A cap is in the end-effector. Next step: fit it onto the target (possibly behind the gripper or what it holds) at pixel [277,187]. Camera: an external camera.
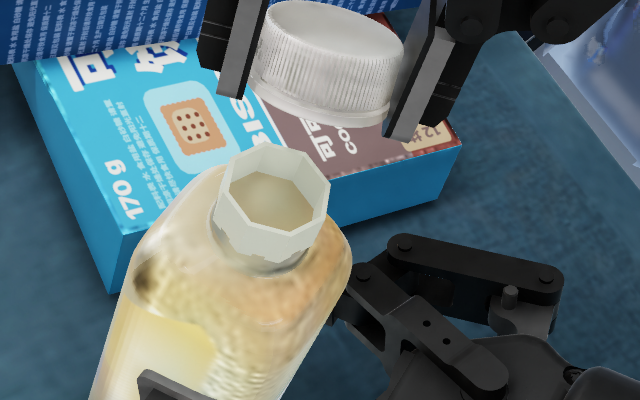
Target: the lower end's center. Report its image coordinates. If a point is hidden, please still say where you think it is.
(317, 93)

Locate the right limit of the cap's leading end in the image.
(387, 115)

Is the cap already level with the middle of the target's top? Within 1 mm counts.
No

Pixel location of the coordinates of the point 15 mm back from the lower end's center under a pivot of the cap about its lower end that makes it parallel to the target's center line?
(333, 56)

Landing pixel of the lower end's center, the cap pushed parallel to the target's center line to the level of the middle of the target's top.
(276, 187)

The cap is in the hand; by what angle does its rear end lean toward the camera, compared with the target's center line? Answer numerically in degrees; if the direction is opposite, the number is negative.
-27.7

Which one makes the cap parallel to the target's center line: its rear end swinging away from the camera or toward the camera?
Toward

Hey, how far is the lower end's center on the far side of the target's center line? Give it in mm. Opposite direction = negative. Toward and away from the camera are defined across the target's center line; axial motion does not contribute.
+0.2
